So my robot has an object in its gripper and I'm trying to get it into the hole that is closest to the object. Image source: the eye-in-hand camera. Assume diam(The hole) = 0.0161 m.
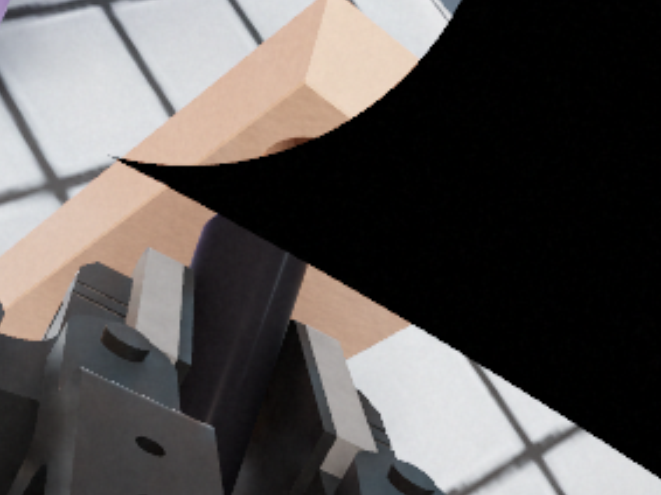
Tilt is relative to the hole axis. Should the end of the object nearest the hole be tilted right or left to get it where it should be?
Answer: left

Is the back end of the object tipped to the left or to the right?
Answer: left

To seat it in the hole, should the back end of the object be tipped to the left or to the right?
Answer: right

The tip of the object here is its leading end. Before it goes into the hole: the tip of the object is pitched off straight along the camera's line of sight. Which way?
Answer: Toward the lens

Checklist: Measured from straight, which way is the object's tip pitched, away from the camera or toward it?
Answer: The tip is pitched 5° toward the camera.

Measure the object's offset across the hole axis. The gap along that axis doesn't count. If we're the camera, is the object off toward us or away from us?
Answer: away from us

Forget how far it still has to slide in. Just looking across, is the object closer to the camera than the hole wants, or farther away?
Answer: farther away

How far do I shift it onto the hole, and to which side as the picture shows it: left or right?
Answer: 5 mm to the right

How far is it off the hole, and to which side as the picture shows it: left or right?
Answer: 5 mm to the left
